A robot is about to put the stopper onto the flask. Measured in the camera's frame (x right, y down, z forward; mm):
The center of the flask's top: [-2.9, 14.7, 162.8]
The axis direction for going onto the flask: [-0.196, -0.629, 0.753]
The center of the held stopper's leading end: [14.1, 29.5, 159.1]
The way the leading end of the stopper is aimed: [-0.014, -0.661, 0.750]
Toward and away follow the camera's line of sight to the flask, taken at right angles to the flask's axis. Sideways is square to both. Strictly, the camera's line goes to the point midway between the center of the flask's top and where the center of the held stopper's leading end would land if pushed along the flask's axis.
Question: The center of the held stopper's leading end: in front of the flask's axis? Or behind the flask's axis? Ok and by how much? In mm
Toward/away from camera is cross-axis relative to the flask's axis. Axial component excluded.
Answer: 11.8 mm behind

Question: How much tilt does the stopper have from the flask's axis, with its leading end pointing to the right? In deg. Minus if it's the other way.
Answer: 10.6

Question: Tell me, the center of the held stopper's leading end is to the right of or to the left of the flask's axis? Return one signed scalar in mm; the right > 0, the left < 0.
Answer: 11.9
